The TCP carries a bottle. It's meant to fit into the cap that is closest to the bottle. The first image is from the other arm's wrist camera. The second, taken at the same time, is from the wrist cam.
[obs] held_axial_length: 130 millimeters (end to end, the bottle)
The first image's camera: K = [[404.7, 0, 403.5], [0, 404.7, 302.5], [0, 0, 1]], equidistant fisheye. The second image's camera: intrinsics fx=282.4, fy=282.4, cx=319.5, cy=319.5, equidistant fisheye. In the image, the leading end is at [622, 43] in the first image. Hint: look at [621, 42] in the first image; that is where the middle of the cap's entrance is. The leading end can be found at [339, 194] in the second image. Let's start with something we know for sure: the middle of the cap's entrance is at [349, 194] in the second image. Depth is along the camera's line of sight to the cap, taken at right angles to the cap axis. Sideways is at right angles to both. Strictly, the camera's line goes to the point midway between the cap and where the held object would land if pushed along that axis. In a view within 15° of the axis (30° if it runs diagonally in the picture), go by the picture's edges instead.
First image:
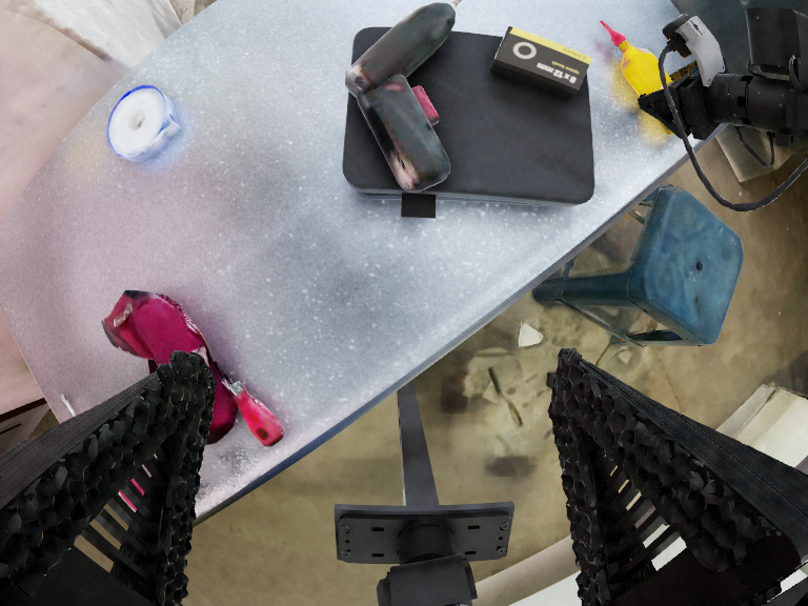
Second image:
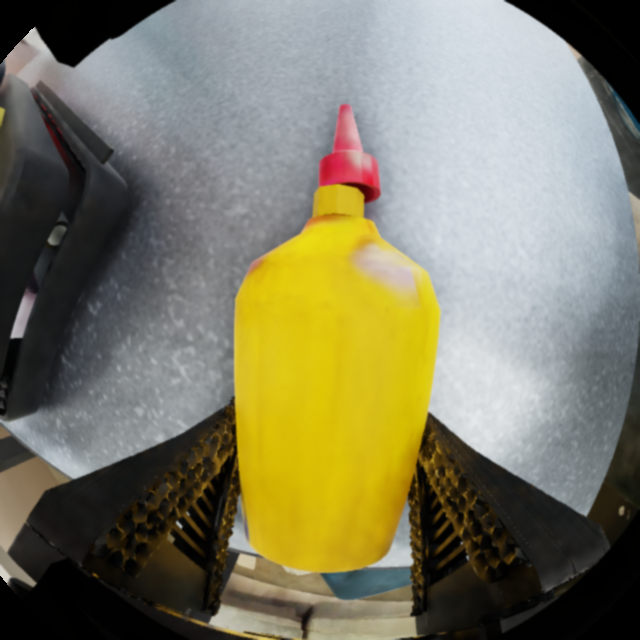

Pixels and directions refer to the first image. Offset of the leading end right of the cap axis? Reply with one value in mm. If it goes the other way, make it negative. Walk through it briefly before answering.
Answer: Leading end at [622, 43], cap at [621, 42]
Gap along the axis ≈ 1.4 mm
Pushed straight in, it lands at [621, 42]
Its miss has a component of 0.1 px left
Scale that way ≈ 0.71 px/mm
Offset = 0.1 / 0.71 = 0.1 mm
Answer: -0.1
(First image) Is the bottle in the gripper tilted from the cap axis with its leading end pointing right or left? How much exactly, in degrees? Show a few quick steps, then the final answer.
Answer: Leading end at [622, 43]
50 mm back along its center line: [646, 74]
If it were straight, that would be at [647, 73]
The difference has a component of 2.0 px left
At about 0.71 px/mm, that's 2.0 / 0.71 = 2.8 mm
Its rear end leans asin(2.8 / 50) = 3° that way, so its leading end points right
Answer: right, 3°
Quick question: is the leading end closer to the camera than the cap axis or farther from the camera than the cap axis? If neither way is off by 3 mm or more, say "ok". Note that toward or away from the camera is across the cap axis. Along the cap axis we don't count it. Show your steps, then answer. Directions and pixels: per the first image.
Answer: The first image: leading end at [622, 43], cap at [621, 42]
The second image: leading end at [339, 194], cap at [349, 194]
Let g be the gap along the axis, d the offset away from the first image's camera, and s the offset to the right in the first image
s ≈ -0.2 mm
In the first image it looks 1.2 mm out along the axis: 1.0 g + 0.06 d = 1.2
In the second image it looks -3.3 mm across the axis (right is positive): 0.7 d + 0.72 s = -3.3
Solving: g = 1.5 mm, d = -4.5 mm
Answer: closer
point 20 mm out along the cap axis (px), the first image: [631, 54]
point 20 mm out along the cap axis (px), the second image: [350, 254]
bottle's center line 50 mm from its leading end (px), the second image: [328, 357]
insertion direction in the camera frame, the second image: [0.01, -1.00, -0.02]
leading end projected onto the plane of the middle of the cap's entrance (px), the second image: [339, 190]
